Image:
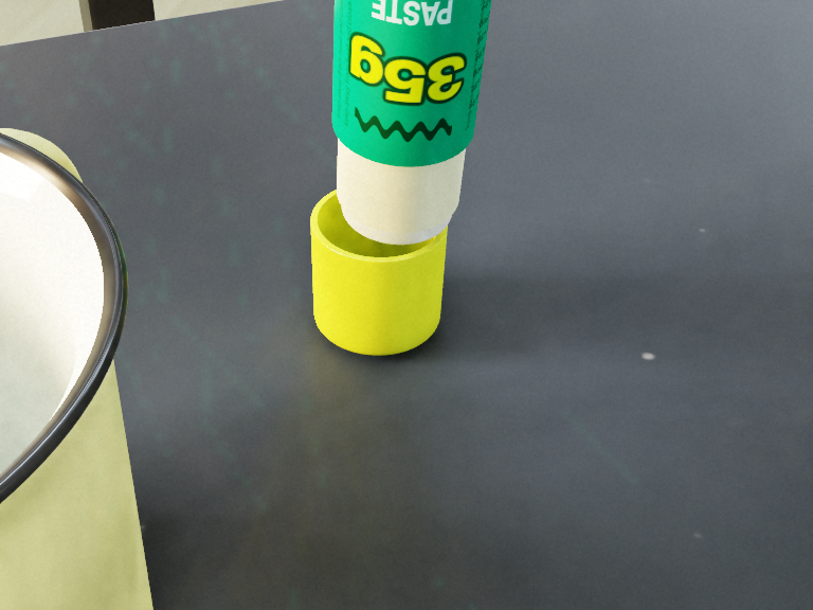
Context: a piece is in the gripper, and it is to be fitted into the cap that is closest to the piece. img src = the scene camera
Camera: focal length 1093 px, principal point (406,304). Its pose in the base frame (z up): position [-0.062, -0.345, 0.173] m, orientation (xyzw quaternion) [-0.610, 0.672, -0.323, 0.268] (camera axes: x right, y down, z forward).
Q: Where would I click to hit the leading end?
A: (396,209)
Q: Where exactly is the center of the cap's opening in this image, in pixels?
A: (379,219)
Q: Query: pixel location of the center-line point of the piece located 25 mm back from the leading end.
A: (403,117)
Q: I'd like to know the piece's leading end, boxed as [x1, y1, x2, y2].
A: [341, 174, 451, 246]
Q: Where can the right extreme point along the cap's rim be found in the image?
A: (441,221)
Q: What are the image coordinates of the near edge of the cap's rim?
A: (377,257)
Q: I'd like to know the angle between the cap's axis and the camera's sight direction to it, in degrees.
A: 54
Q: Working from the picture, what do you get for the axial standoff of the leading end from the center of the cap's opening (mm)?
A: 2
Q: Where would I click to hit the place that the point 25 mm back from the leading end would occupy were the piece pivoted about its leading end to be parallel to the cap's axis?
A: (400,111)
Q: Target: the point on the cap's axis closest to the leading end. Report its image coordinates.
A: (379,212)
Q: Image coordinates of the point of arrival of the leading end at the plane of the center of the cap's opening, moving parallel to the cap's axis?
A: (396,216)
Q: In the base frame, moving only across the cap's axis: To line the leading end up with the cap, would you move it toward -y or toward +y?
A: +y
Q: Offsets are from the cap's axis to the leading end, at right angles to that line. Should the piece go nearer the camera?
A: Yes
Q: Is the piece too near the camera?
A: No
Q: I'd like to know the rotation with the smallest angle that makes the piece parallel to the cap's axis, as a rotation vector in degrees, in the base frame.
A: [-1, 5, 0]
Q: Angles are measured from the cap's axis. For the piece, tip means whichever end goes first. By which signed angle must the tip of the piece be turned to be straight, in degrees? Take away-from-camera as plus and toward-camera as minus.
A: -5°
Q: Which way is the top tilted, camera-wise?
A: Toward the camera.
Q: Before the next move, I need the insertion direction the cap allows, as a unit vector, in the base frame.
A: [0.00, 0.00, -1.00]
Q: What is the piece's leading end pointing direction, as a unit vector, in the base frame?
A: [0.09, 0.02, -1.00]
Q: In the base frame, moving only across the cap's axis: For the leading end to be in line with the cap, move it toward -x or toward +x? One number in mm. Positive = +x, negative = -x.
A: -1
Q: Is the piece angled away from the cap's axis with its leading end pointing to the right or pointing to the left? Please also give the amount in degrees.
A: 2 degrees left
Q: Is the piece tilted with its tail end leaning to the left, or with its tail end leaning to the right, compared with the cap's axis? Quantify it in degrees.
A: 2 degrees right
